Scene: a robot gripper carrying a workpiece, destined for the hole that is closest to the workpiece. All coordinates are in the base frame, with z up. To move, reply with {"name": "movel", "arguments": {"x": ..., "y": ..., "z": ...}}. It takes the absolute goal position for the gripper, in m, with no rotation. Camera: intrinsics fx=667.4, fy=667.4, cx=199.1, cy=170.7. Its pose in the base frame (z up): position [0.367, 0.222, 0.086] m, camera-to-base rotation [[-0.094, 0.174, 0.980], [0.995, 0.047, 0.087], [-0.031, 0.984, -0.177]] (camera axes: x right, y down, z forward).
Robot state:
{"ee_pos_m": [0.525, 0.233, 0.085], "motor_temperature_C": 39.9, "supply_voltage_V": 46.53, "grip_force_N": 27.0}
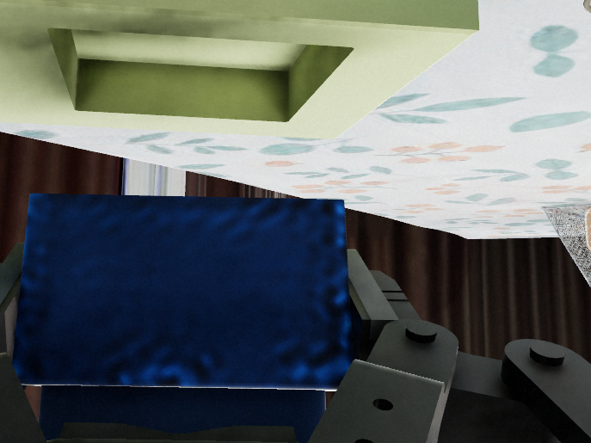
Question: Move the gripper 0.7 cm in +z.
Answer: {"name": "movel", "arguments": {"x": 0.525, "y": 0.233, "z": 0.092}}
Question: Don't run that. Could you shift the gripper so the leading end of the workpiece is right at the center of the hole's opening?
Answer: {"name": "movel", "arguments": {"x": 0.526, "y": 0.233, "z": 0.047}}
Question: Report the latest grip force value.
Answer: 27.0 N
